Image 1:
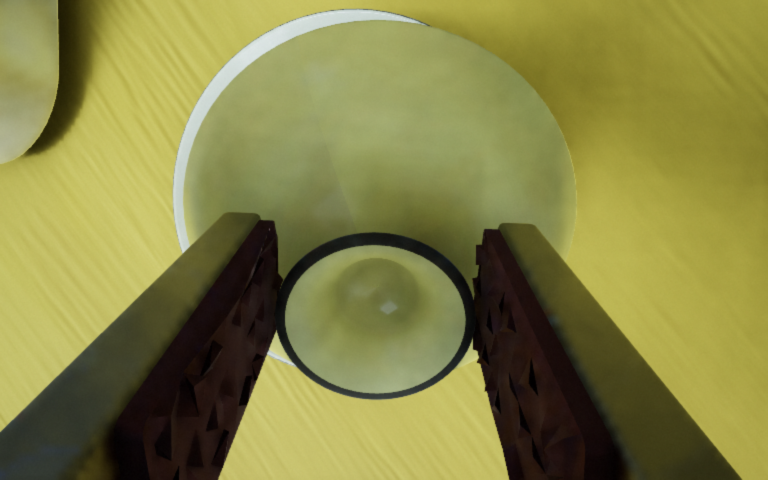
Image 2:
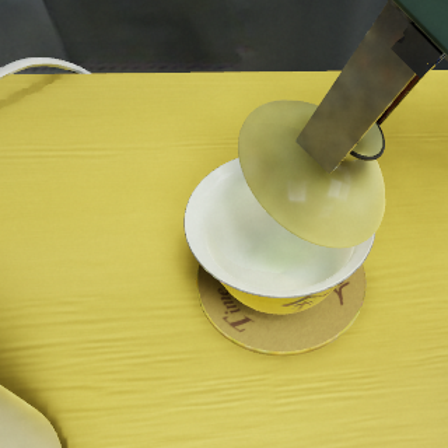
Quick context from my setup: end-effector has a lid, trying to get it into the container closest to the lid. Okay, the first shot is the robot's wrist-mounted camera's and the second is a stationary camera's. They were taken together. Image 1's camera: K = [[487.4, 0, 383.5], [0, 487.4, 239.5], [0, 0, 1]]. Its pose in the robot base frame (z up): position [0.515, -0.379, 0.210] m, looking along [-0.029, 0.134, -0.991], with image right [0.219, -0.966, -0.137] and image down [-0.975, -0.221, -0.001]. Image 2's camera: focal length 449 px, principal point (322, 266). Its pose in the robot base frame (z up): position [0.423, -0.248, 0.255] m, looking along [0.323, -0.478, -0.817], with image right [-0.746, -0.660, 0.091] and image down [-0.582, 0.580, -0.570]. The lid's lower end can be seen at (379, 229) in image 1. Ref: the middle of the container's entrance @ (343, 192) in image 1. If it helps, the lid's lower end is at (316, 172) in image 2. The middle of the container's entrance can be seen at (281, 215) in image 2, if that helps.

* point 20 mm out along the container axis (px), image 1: (321, 182)
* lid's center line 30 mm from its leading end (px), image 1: (375, 321)
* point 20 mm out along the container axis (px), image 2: (282, 185)
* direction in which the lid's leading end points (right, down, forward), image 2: [-0.52, 0.39, 0.76]
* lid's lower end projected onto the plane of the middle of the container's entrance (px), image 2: (312, 207)
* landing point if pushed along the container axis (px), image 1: (393, 231)
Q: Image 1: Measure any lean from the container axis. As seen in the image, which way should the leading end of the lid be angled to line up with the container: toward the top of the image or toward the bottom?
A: bottom
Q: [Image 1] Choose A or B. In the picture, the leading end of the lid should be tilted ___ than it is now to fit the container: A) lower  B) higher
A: A
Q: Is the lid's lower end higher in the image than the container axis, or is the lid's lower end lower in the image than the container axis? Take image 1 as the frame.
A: lower
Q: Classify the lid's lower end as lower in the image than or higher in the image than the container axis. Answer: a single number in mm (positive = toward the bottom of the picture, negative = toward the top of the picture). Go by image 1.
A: 9.8
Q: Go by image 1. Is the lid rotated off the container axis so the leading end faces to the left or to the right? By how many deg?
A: left, 6°
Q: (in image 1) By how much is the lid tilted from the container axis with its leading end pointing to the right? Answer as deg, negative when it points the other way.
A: -6
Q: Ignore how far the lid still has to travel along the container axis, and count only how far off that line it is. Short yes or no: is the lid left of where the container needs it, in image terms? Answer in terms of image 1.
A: No
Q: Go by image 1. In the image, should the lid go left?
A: Yes
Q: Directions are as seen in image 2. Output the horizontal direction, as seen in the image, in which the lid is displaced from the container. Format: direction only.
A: right
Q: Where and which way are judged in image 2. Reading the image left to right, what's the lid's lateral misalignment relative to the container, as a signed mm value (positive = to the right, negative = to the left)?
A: +14.4 mm
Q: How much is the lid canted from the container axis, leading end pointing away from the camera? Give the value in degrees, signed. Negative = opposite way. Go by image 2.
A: 7
